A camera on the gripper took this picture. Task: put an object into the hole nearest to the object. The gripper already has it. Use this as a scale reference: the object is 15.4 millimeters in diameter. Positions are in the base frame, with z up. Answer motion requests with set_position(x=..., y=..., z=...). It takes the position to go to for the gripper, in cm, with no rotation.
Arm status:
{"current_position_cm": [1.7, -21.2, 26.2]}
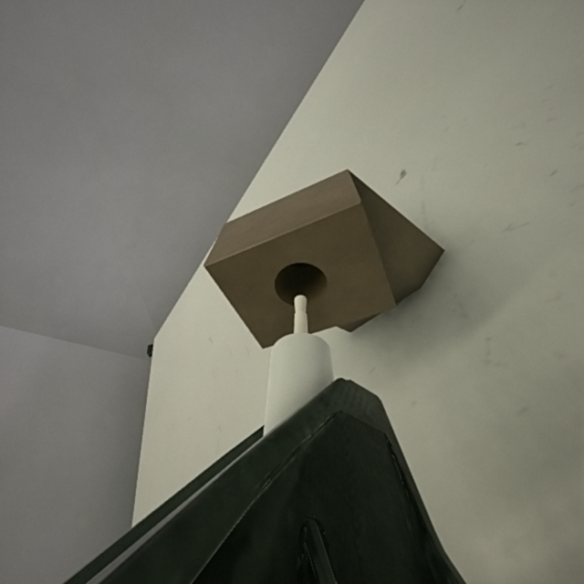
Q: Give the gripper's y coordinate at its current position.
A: -21.2
